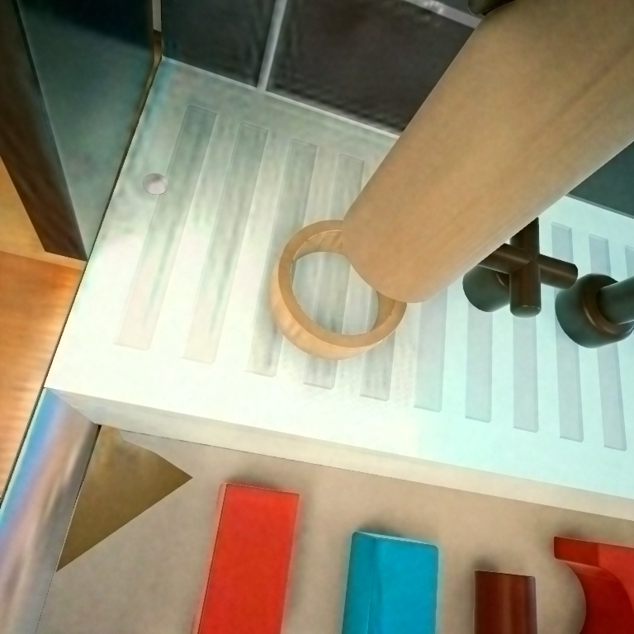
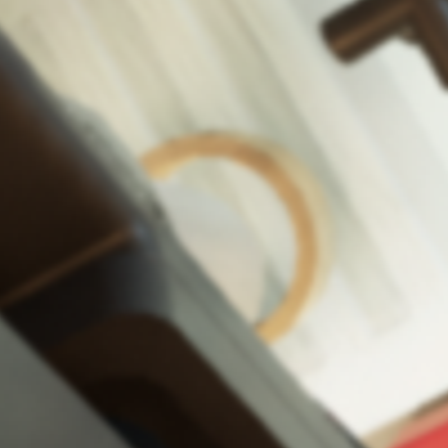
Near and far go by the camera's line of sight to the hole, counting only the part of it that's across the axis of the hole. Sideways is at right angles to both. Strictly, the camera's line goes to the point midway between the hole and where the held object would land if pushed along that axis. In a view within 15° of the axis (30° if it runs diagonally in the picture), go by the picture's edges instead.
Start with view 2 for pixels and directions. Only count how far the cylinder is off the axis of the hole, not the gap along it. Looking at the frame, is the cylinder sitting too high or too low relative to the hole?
Too low
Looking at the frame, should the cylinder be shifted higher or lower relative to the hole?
Higher
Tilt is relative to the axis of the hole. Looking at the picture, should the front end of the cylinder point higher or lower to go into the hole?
higher
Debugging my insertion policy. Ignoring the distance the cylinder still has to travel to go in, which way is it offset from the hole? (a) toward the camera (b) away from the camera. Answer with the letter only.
a
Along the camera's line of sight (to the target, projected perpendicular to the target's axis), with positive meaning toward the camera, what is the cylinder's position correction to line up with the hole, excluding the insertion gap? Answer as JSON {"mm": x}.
{"mm": -3}
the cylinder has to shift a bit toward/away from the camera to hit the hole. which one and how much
away, 3 mm
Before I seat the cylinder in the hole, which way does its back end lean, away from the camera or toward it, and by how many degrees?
Toward the camera, by 4 degrees.
